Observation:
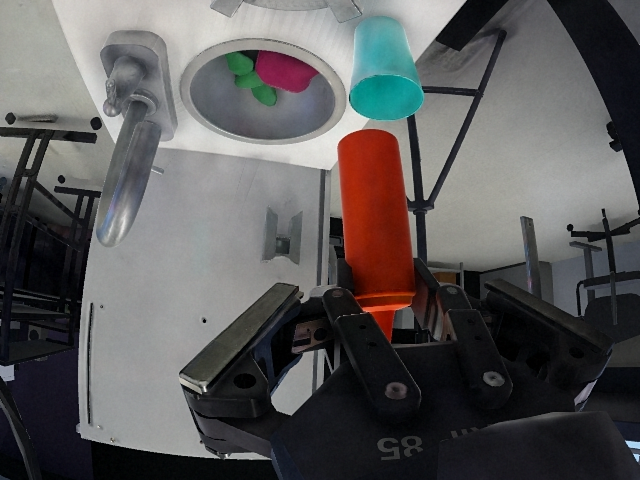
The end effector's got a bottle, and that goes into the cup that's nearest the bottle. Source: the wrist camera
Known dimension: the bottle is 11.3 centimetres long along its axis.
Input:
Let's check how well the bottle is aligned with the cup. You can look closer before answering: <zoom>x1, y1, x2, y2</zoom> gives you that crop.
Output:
<zoom>200, 30, 570, 400</zoom>
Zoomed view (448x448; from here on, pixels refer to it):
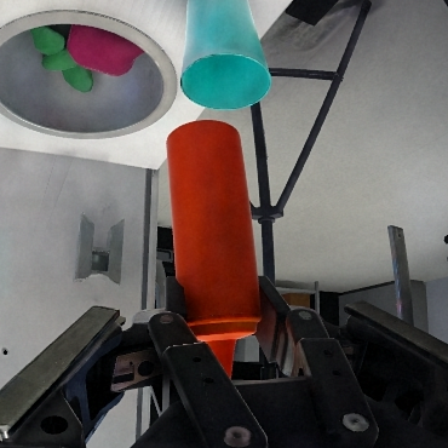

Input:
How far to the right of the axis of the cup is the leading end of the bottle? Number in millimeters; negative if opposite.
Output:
-13

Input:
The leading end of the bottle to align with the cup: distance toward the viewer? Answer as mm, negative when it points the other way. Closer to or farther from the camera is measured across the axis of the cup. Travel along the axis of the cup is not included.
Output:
-3

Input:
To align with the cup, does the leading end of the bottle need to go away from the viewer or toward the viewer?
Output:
away

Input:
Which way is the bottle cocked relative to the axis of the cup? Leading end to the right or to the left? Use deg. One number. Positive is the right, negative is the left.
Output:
-4

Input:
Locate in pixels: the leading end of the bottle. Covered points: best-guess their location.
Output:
[203, 139]

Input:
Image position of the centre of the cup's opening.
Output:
[226, 84]

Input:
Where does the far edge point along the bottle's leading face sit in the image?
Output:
[204, 157]

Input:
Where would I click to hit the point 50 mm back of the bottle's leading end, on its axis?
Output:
[213, 238]

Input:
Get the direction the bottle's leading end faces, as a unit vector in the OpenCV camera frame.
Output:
[-0.03, -0.96, 0.27]

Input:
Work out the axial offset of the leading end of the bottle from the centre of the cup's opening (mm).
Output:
36 mm

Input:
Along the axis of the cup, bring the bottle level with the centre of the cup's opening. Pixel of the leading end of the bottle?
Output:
[201, 82]

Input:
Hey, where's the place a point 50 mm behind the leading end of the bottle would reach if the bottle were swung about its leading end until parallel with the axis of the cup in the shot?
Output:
[204, 239]
